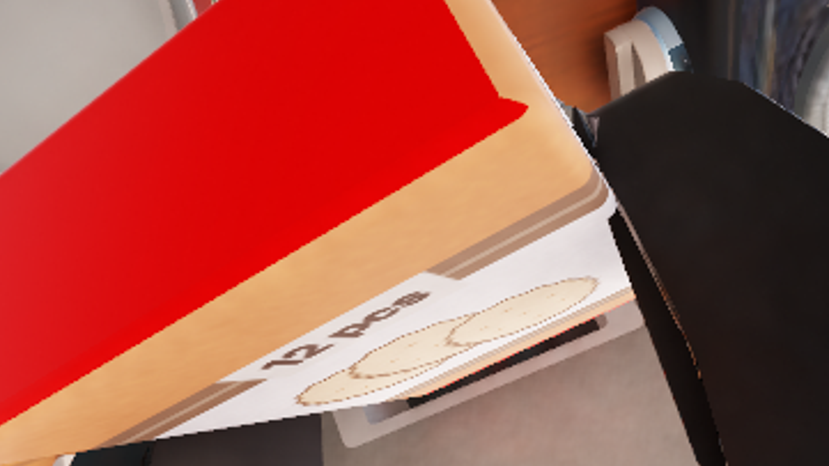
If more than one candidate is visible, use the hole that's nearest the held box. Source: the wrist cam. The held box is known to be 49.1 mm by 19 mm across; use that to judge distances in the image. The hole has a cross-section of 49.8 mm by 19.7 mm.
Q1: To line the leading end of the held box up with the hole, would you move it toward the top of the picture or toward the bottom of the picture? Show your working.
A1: Leading end at [515, 294], hole at [465, 328]
Gap along the axis ≈ 7.6 mm
Pushed straight in, it lands at [520, 300]
Its miss has a component of 27.0 px toward the top of the picture
Scale that way ≈ 5.3 px/mm
Offset = 27.0 / 5.3 = 5.1 mm
Answer: down
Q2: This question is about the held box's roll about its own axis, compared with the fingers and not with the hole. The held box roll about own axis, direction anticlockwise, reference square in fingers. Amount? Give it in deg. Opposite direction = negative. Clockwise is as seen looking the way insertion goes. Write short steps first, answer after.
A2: Across its leading end, its midline runs from [495, 246] to [537, 344]
Square in the fingers, that would run from [497, 246] to [535, 345]
So it's rolled about 2° anticlockwise
Answer: 2
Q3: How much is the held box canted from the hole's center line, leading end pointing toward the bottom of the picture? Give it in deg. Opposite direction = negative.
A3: -3
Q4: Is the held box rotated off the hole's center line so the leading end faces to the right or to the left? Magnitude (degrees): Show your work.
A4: Leading end at [515, 294]
50 mm back along its center line: [341, 249]
If it were straight, that would be at [451, 213]
The difference has a component of 113.5 px to the left
At about 10.34 px/mm, that's 113.5 / 10.34 = 11.0 mm
Its back end leans asin(11.0 / 50) = 13° that way, so its leading end points to the right
Answer: right, 13 degrees
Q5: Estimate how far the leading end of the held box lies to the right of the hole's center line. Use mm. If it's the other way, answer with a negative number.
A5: 10.6
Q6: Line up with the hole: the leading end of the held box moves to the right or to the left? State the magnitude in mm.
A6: left, 10.6 mm
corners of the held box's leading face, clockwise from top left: [389, 303], [617, 182], [671, 283], [420, 398]
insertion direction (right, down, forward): [0.19, 0.27, 0.94]
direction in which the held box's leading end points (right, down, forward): [0.40, 0.20, 0.89]
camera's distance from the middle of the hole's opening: 10.6 cm
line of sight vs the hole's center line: 13 degrees
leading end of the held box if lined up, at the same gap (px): [457, 324]
